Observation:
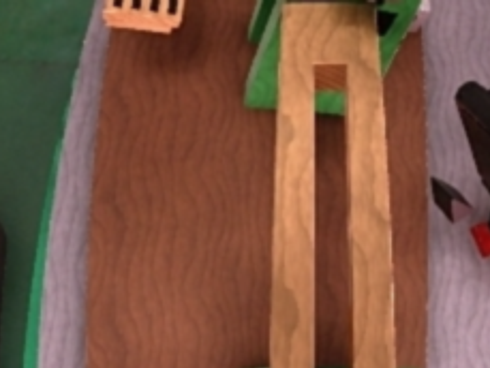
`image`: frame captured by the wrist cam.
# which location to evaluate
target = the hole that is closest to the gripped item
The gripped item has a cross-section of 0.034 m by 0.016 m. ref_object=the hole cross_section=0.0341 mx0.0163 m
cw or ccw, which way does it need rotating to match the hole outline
cw
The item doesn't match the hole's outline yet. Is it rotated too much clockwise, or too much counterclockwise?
It's rotated too much counterclockwise.
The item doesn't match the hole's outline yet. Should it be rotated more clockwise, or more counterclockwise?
It should be rotated more clockwise.
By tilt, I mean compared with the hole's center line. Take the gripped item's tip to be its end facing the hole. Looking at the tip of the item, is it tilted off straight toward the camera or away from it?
Away
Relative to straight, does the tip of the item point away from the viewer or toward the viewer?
away
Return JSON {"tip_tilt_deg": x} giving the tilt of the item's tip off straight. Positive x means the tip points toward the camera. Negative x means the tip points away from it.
{"tip_tilt_deg": -13}
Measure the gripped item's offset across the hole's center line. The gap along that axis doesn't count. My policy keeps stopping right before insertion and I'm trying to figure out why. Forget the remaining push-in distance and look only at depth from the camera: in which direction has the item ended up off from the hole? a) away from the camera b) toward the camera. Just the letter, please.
b
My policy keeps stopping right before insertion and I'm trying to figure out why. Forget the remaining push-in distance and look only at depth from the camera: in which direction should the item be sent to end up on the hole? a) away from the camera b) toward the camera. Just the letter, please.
a
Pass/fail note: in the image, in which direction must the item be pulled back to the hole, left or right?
Right
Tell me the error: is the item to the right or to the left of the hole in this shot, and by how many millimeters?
To the left, 7.1 millimeters
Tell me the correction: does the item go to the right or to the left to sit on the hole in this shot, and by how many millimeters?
To the right, 7.1 millimeters
